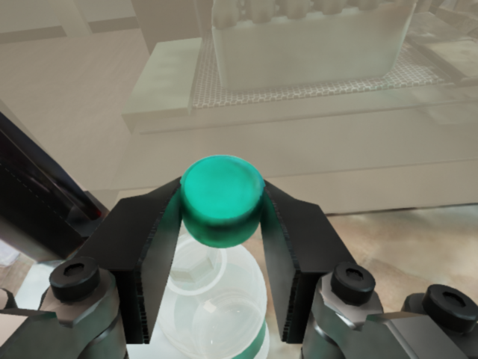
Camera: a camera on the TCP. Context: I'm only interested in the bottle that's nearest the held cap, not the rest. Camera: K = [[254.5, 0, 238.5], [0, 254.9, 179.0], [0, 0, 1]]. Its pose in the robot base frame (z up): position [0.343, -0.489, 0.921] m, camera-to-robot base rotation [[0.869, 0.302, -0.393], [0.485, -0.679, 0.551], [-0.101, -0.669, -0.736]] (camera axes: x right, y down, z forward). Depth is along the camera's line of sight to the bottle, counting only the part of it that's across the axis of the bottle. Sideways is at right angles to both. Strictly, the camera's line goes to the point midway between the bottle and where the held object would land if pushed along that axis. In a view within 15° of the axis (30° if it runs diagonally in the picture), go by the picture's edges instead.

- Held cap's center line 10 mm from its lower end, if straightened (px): [217, 195]
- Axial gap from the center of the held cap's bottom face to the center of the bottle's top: 16 mm
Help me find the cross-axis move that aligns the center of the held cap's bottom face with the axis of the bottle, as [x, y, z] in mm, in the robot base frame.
[-13.7, -13.1, 0.0]
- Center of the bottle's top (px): [185, 244]
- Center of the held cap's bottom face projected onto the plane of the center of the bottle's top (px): [227, 232]
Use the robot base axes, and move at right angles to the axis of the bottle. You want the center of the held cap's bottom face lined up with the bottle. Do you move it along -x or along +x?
-x
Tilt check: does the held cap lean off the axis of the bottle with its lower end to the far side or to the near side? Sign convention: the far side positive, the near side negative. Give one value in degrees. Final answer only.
9
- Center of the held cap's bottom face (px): [221, 211]
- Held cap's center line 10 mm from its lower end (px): [222, 197]
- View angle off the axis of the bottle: 33°
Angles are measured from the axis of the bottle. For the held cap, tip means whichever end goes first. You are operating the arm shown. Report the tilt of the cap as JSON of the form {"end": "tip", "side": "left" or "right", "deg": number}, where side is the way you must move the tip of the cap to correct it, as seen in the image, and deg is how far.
{"end": "tip", "side": "right", "deg": 7}
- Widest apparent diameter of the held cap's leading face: 78 px
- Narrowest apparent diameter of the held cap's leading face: 68 px
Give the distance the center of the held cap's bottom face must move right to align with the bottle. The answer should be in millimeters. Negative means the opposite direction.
-19
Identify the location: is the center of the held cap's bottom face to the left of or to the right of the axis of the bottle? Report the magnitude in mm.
19 mm right
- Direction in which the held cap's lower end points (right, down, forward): [-0.07, 0.60, 0.79]
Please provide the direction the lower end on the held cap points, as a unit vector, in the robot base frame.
[-0.19, -0.01, -0.98]
